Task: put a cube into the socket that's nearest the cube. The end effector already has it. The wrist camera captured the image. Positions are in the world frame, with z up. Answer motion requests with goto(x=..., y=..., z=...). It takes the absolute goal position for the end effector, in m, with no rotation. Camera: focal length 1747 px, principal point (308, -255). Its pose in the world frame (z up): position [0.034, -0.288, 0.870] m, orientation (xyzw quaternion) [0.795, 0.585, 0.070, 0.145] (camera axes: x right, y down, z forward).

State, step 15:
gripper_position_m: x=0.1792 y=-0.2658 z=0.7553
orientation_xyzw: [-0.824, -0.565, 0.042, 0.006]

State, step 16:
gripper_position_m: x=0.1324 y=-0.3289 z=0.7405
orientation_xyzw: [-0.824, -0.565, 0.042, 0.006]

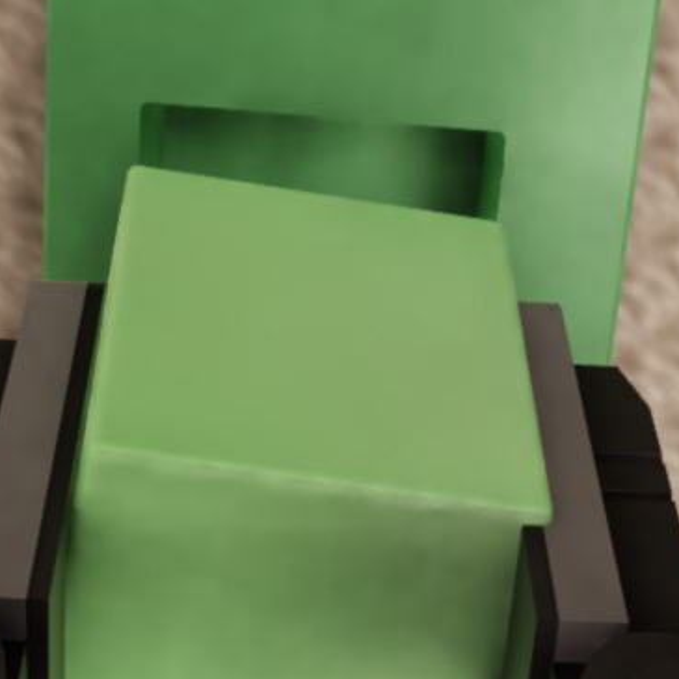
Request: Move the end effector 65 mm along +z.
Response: goto(x=0.1324, y=-0.3289, z=0.8055)

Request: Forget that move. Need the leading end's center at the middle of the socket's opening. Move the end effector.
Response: goto(x=0.1353, y=-0.3279, z=0.7258)

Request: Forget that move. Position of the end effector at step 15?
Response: x=0.1792 y=-0.2658 z=0.7553
